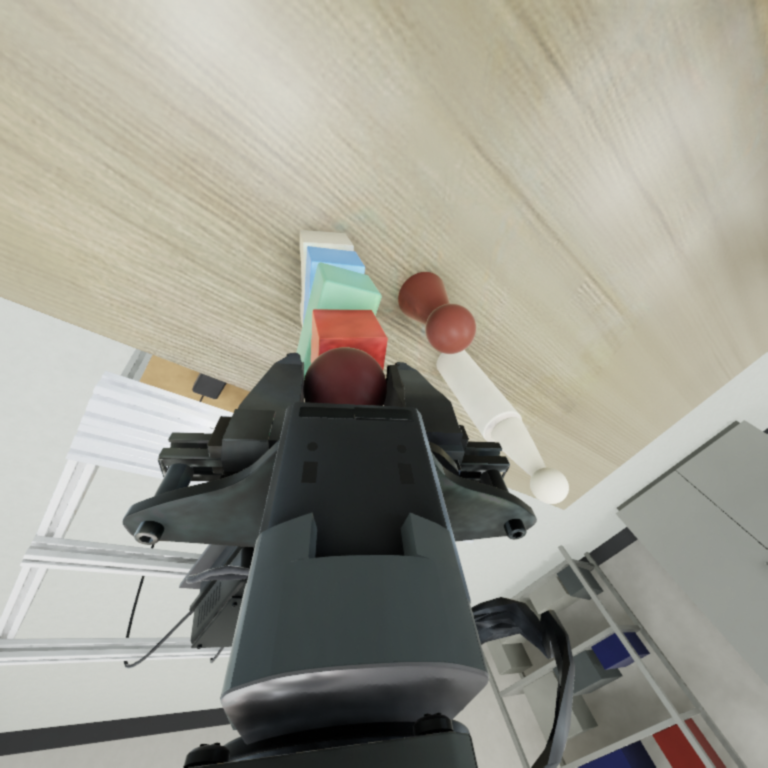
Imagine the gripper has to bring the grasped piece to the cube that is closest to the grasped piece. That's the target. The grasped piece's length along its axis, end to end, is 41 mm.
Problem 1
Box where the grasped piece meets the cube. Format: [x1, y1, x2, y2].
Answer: [270, 300, 440, 470]
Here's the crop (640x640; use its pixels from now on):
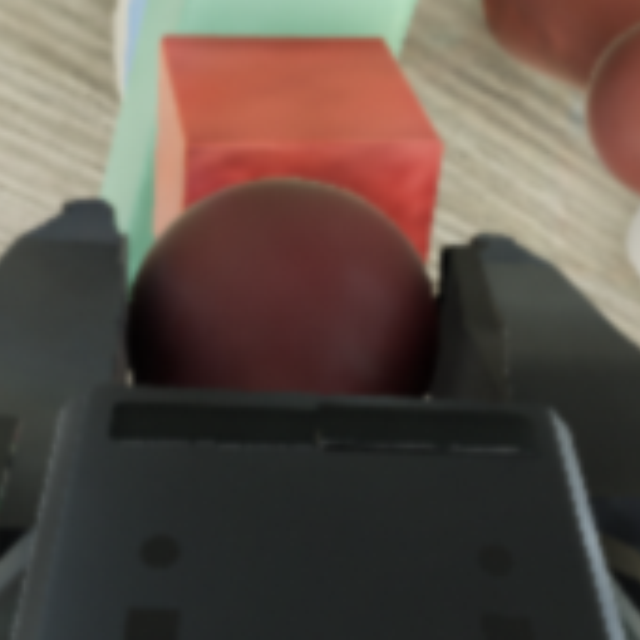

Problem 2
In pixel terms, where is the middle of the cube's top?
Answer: [310, 258]

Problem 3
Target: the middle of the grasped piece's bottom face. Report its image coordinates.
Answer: [285, 285]

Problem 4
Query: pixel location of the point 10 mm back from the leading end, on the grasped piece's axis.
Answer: [284, 340]

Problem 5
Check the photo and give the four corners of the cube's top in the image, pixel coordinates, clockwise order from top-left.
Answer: [185, 140], [453, 144], [415, 357], [173, 366]

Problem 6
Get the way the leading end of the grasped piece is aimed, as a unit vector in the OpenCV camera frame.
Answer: [-0.07, -0.59, 0.80]

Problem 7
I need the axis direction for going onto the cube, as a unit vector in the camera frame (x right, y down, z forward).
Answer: [-0.25, -0.58, 0.78]

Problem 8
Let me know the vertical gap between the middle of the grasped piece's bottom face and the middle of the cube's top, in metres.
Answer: 0.005

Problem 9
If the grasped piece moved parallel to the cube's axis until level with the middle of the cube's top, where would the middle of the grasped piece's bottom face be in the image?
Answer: [278, 260]

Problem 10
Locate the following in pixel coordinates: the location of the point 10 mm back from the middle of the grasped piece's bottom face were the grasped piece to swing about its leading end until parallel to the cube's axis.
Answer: [301, 339]

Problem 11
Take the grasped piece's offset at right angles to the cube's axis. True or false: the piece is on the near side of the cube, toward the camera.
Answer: True

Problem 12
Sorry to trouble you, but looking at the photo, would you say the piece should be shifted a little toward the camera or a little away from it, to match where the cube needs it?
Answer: away

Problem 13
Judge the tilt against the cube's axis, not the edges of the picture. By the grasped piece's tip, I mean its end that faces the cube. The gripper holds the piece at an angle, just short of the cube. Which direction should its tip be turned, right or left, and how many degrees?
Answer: Left, 10 degrees

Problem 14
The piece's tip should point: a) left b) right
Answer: a

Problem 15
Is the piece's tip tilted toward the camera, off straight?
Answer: No.

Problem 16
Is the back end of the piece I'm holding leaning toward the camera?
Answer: Yes.

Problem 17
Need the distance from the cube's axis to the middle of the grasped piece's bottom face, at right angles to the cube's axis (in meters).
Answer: 0.004
